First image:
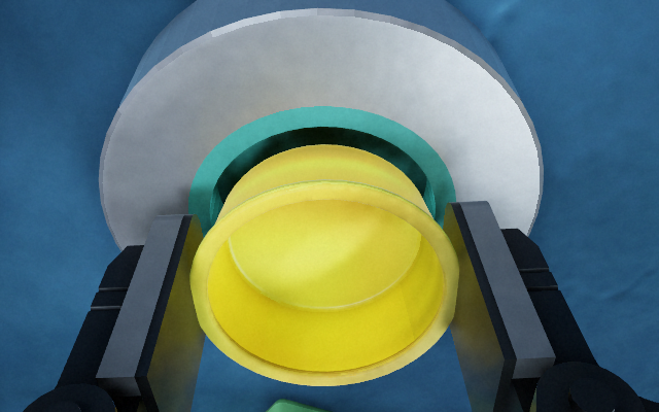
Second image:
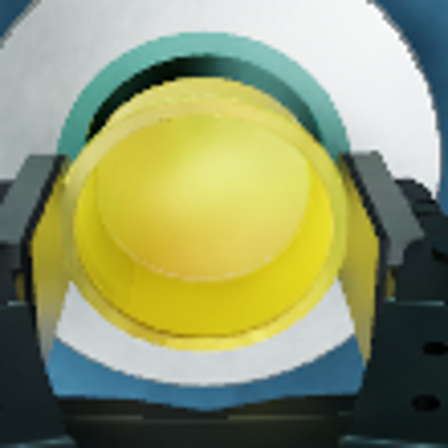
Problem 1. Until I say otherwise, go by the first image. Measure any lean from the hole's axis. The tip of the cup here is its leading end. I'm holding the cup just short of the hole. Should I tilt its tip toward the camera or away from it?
Toward the camera.

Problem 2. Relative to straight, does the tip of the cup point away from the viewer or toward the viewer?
away
